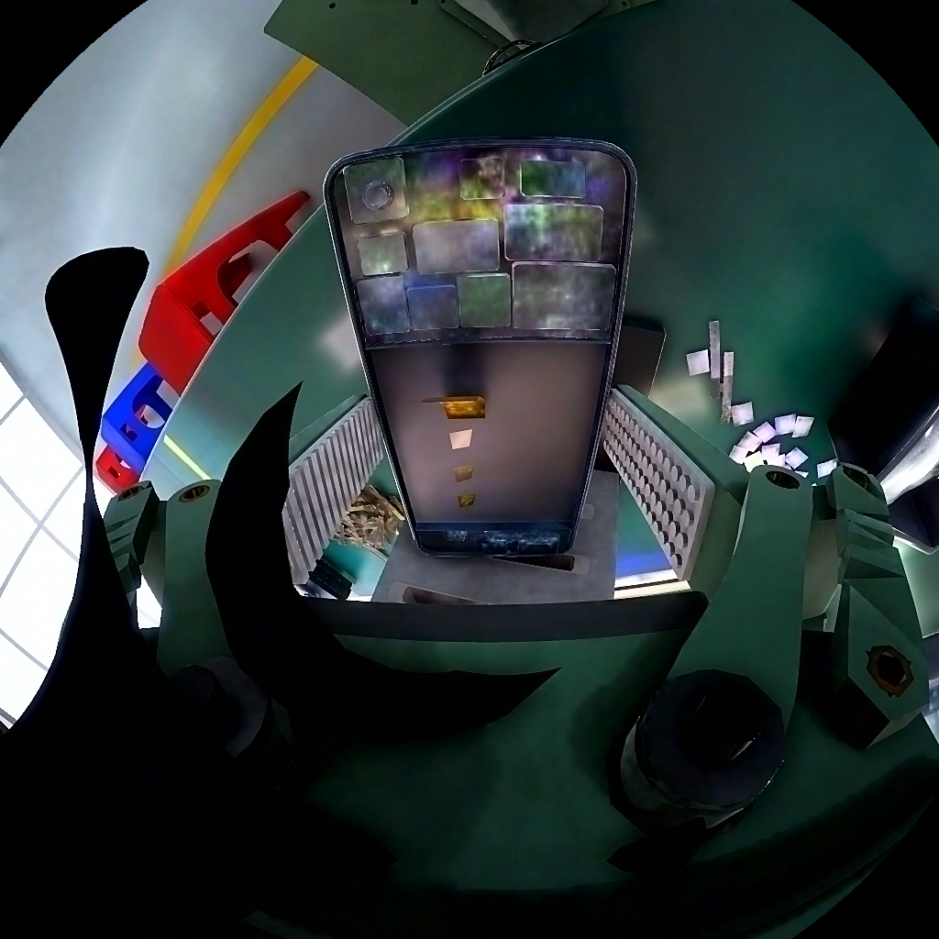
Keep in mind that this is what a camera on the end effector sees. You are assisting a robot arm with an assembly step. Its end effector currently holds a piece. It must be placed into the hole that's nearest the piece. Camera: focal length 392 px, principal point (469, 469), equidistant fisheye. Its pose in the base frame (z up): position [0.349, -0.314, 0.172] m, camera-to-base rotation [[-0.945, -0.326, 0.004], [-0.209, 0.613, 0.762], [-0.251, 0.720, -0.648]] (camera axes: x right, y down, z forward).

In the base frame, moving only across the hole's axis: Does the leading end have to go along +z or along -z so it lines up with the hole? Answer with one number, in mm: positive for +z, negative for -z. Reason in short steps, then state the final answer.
Move right ≈ 1.7 mm, along [-0.93, -0.27, -0.23]
Move farther from the camera ≈ 1.5 mm, along [0.22, 0.06, -0.97]
z: 1.7 × -0.23 + 1.5 × -0.97 = -1.8 mm
=> -1.8
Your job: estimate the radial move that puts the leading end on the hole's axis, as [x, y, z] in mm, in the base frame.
[-1.3, -0.4, -1.9]
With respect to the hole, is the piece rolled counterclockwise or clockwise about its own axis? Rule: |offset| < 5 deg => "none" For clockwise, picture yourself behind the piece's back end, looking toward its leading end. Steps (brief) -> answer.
Across its leading end, its midline runs from (428, 551) to (561, 551)
Matched to the hole, that would run from (431, 539) to (561, 563)
So it's rolled about 12° counterclockwise
=> Counterclockwise
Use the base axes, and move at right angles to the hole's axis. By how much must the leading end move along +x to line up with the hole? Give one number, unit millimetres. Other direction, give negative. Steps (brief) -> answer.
Move right ≈ 1.7 mm, along [-0.93, -0.27, -0.23]
Move farther from the camera ≈ 1.5 mm, along [0.22, 0.06, -0.97]
x: 1.7 × -0.93 + 1.5 × 0.22 = -1.3 mm
=> -1.3
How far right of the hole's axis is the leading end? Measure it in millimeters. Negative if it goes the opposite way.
-1.7
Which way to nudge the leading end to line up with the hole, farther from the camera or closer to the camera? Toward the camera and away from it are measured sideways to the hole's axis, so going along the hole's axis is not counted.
Farther
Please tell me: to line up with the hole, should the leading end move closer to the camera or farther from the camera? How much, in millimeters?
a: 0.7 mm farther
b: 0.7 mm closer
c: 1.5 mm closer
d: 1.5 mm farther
d
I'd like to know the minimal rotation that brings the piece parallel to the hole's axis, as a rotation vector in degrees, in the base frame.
[0, 0, 0]
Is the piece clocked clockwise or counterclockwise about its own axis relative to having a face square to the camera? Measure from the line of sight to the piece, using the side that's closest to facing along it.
Clockwise
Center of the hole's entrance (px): (498, 551)
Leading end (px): (494, 552)
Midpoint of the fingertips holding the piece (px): (491, 414)
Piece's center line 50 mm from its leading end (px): (492, 486)
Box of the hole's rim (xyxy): [422, 530, 575, 571]
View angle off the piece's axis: 31 deg
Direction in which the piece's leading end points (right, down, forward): [0.07, 0.68, 0.73]
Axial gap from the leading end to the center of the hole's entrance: 1.7 mm
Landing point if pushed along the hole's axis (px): (494, 553)
